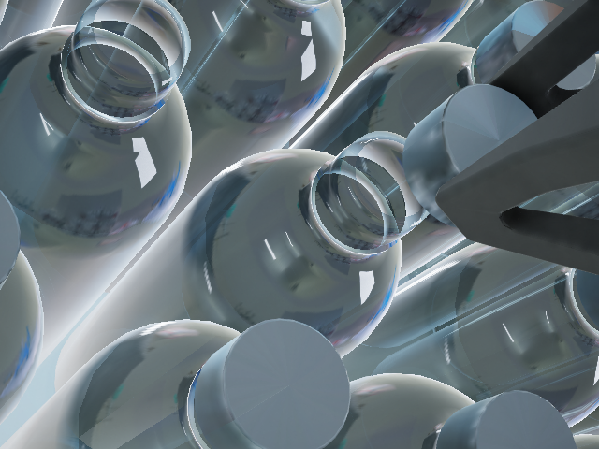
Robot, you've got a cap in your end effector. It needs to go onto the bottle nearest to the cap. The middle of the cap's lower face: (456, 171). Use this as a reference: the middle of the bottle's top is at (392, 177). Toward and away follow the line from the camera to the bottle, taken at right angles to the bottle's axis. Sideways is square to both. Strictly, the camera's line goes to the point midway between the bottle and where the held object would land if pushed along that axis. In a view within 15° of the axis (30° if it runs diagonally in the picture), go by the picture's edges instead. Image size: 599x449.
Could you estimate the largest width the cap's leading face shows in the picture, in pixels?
122 px
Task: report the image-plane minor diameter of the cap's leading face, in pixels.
93 px
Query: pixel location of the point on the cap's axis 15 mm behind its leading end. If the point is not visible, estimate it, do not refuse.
(493, 144)
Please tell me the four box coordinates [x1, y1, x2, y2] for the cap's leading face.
[402, 116, 506, 229]
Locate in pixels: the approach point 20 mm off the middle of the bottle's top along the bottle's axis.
(437, 142)
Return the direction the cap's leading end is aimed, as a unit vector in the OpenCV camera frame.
[-0.42, 0.35, 0.84]
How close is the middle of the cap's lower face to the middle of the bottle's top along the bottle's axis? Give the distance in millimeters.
12.3 mm
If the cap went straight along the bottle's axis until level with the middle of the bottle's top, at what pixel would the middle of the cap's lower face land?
(427, 192)
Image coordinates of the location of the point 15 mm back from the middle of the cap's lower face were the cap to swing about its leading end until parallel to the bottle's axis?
(493, 144)
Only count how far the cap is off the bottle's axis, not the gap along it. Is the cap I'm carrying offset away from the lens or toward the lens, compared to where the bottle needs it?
It's offset away from the lens.
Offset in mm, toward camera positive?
-5.8 mm
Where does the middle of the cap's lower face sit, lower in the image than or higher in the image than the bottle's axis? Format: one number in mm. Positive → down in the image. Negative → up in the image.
7.7
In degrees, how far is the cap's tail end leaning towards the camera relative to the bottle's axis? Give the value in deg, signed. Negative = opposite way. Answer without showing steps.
0
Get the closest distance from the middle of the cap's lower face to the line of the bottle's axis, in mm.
9.6 mm
